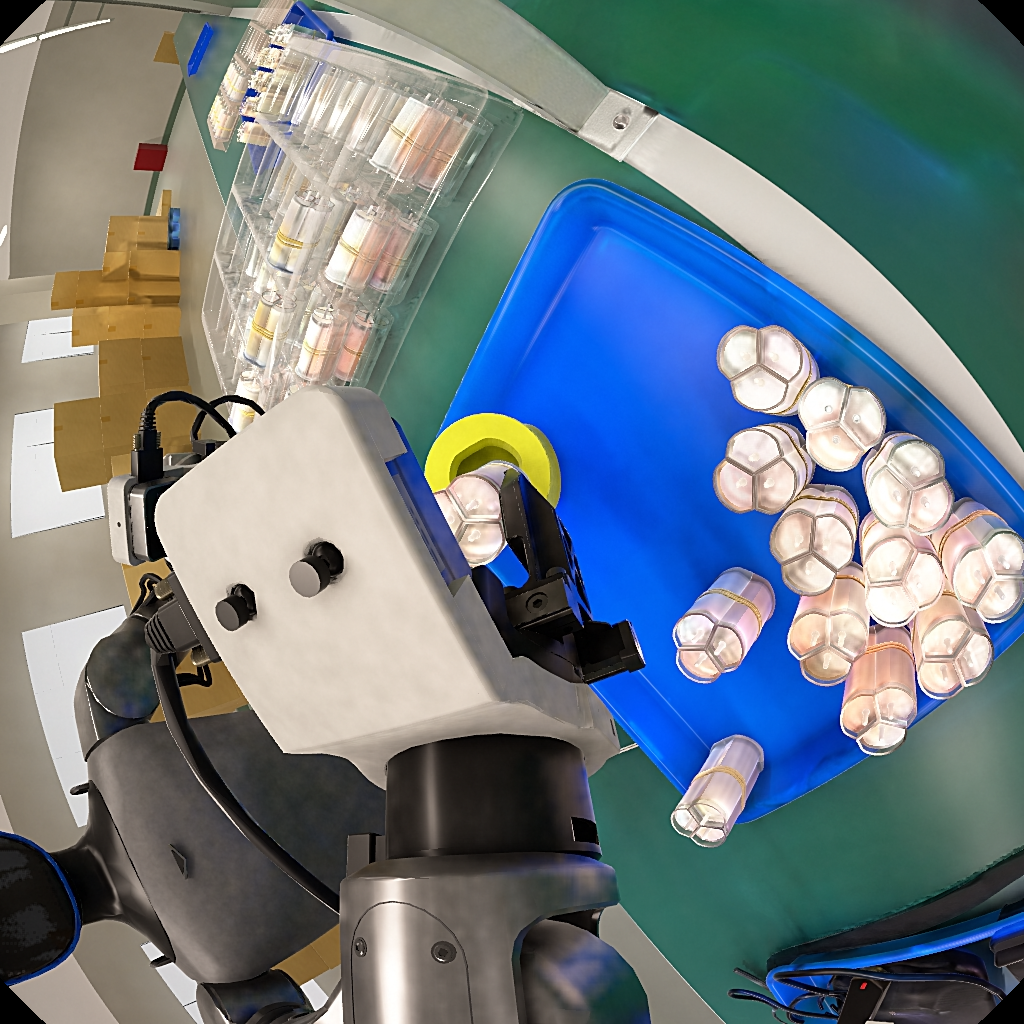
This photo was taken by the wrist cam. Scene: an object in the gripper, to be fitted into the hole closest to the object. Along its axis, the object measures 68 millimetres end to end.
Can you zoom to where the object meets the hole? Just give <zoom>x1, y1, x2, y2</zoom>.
<zoom>410, 400, 610, 600</zoom>
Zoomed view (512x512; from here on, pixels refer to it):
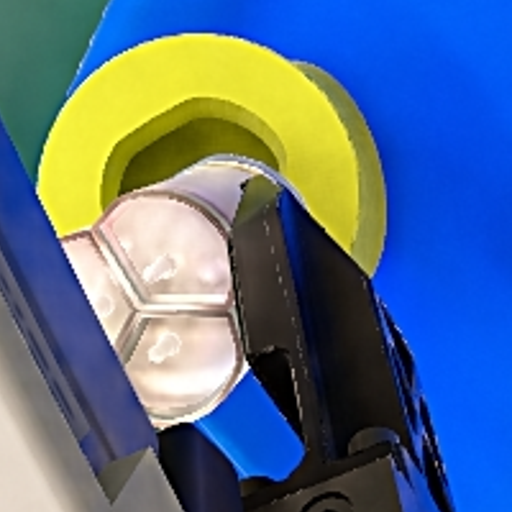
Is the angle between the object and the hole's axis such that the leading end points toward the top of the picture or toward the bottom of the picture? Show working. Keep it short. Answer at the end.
Leading end at (221,253)
50 mm back along its center line: (160,295)
If it were straight, that would be at (218,254)
The difference has a component of 40.5 px toward the bottom of the picture
At about 6.54 px/mm, that's 40.5 / 6.54 = 6.2 mm
Its rear end leans asin(6.2 / 50) = 7° that way, so its leading end points toward the top of the picture
Answer: up
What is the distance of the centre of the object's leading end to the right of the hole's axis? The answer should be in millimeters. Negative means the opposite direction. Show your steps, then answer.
Leading end at (221,253), hole at (198,194)
Gap along the axis ≈ 8.5 mm
Pushed straight in, it lands at (222,253)
Its miss has a component of 23.4 px to the right
Scale that way ≈ 5.0 px/mm
Offset = 23.4 / 5.0 = 4.7 mm
Answer: 4.7
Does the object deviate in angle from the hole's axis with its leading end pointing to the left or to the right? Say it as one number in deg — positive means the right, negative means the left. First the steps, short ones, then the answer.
Leading end at (221,253)
50 mm back along its center line: (160,295)
If it were straight, that would be at (218,254)
The difference has a component of 58.0 px to the left
At about 6.54 px/mm, that's 58.0 / 6.54 = 8.9 mm
Its rear end leans asin(8.9 / 50) = 10° that way, so its leading end points to the right
Answer: 10
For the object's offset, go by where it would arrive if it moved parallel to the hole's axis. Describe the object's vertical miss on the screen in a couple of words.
Too far down
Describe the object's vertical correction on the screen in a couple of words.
Move it up
